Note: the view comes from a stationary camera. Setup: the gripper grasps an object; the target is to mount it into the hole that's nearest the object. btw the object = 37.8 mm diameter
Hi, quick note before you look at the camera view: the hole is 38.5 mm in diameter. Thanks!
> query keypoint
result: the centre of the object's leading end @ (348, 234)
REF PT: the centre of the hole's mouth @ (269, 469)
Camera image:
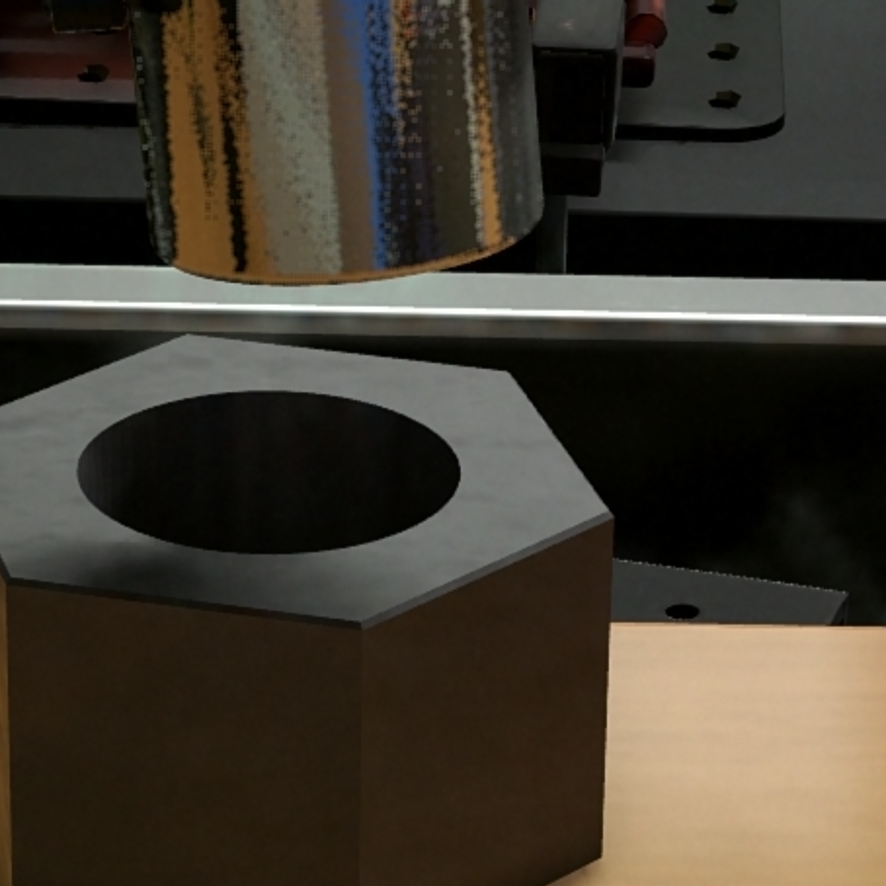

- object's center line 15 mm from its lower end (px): (334, 82)
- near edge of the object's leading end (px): (346, 288)
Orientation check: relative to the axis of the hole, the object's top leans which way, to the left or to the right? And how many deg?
5° left
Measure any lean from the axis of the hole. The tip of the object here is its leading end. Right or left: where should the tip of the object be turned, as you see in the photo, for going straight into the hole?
left
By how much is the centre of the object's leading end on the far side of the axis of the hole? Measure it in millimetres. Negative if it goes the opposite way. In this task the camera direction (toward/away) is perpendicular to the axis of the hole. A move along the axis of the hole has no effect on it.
-13.0
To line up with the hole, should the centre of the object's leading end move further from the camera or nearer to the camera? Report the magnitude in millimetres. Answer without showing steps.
13.0 mm further
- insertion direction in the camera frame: [-0.01, 0.90, 0.44]
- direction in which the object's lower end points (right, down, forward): [0.08, 0.94, 0.32]
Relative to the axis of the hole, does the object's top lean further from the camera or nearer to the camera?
further
